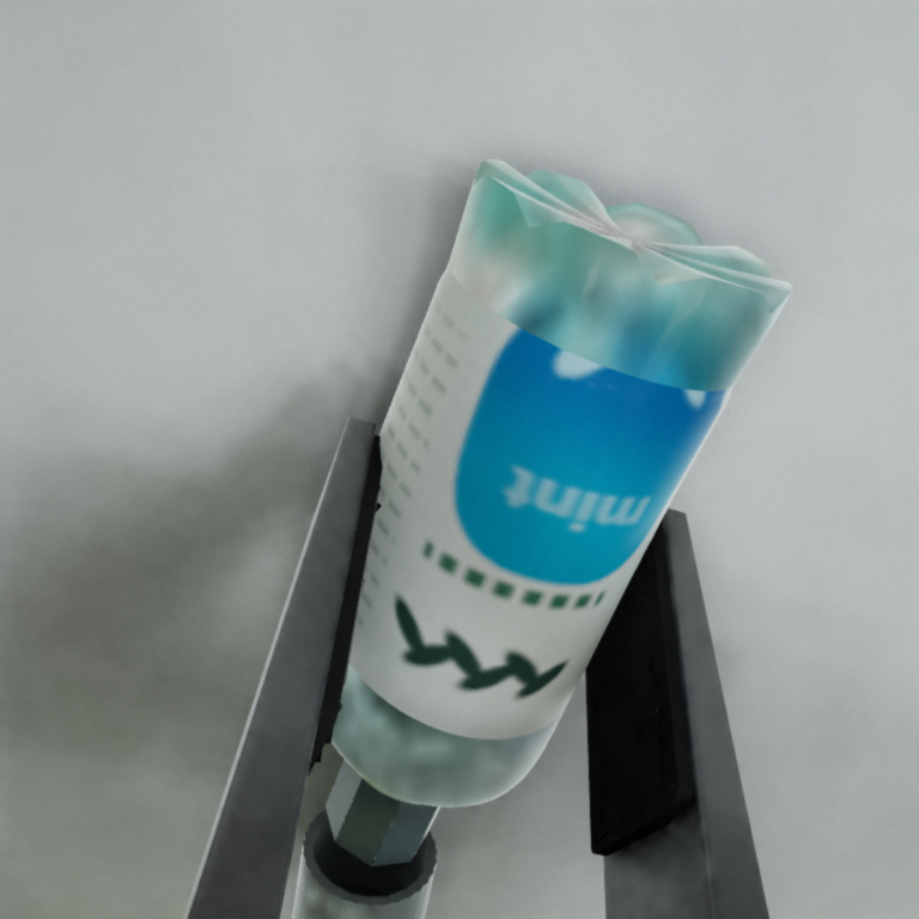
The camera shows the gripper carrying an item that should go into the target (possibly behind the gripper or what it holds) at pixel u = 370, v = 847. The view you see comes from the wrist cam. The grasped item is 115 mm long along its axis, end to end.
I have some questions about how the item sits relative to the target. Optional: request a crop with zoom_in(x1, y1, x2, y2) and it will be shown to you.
zoom_in(60, 349, 630, 919)
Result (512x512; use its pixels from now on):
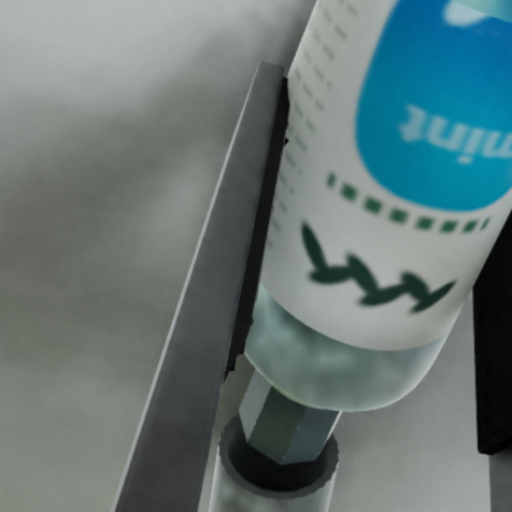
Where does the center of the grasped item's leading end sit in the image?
(285,422)
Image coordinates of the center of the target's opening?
(279,448)
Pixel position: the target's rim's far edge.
(286,409)
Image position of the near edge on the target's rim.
(271,491)
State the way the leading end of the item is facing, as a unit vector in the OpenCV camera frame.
[-0.33, 0.84, 0.44]
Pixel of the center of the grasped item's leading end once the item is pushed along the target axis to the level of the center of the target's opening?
(281,440)
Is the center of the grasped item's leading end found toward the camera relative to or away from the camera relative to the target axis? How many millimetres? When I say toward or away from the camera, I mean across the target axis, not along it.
Away, 1.9 mm
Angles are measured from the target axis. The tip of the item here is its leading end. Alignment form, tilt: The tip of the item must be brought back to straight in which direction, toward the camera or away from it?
The tip must be brought back 5° toward the camera.
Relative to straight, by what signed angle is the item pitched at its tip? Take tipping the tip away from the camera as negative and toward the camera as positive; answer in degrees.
-5°
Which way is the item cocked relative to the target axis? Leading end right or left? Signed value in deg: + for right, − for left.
-9
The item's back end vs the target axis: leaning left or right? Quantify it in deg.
Right, 9°
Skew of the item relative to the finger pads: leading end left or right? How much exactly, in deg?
0°
